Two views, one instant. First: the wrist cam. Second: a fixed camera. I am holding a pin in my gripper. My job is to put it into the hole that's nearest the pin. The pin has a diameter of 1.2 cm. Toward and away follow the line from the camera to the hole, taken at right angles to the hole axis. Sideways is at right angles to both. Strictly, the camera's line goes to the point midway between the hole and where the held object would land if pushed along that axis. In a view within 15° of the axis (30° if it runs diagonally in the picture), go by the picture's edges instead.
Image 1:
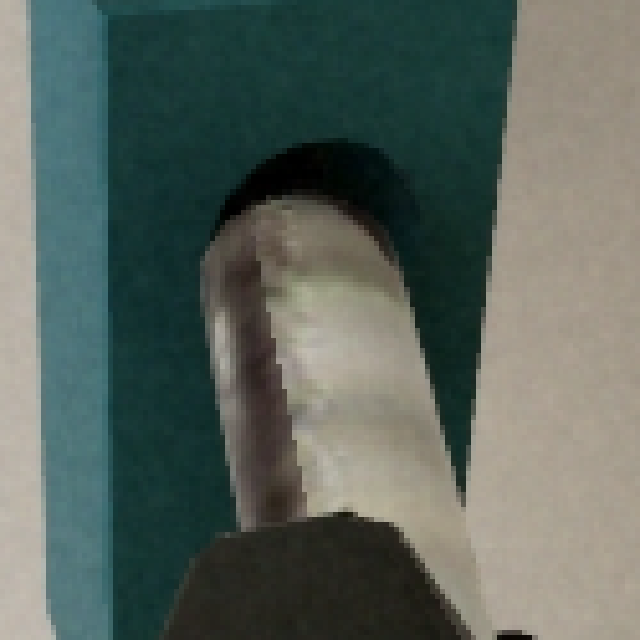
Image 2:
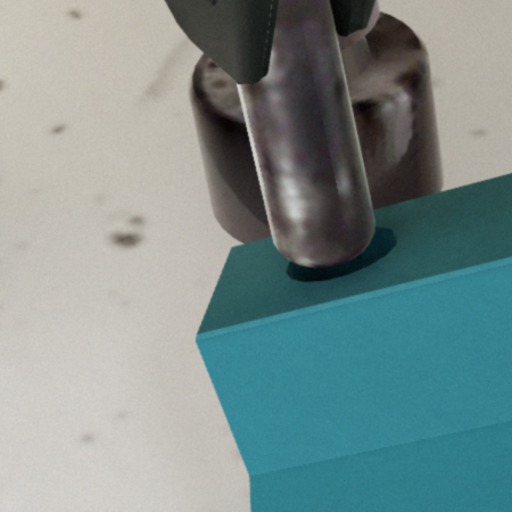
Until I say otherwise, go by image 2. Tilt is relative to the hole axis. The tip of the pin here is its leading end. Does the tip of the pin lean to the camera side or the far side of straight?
It leans to the far side, by 12°.

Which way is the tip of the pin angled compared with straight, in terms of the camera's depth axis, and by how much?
Away from the camera, 12°

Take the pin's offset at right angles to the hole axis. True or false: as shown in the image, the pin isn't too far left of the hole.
False

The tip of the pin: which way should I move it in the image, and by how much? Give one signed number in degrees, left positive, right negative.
-7°

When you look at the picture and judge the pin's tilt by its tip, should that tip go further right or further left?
The tip should go further right.

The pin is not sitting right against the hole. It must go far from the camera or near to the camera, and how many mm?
Far from the camera, by 2 mm.
